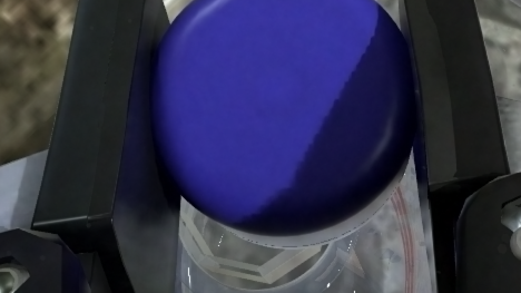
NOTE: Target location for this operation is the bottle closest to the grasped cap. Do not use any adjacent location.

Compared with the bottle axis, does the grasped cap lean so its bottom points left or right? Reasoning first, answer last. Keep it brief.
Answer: Bottom at [292, 128]
20 mm back along its center line: [278, 90]
If it were straight, that would be at [284, 87]
The difference has a component of 5.7 px left
At about 9.7 px/mm, that's 5.7 / 9.7 = 0.6 mm
Its back end leans asin(0.6 / 20) = 2° that way, so its bottom points right
Answer: Right
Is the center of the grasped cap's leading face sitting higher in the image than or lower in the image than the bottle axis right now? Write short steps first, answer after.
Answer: Bottom at [292, 128], bottle at [248, 191]
Gap along the axis ≈ 20.6 mm
Pushed straight on, it lands at [298, 158]
Its miss has a component of 33.0 px up in the image
Scale that way ≈ 7.03 px/mm
Offset = 33.0 / 7.03 = 4.7 mm
Answer: Higher
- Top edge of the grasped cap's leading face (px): [293, 13]
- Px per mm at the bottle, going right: 7.1
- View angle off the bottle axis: 10°
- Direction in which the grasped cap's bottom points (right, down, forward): [0.06, 0.27, 0.96]
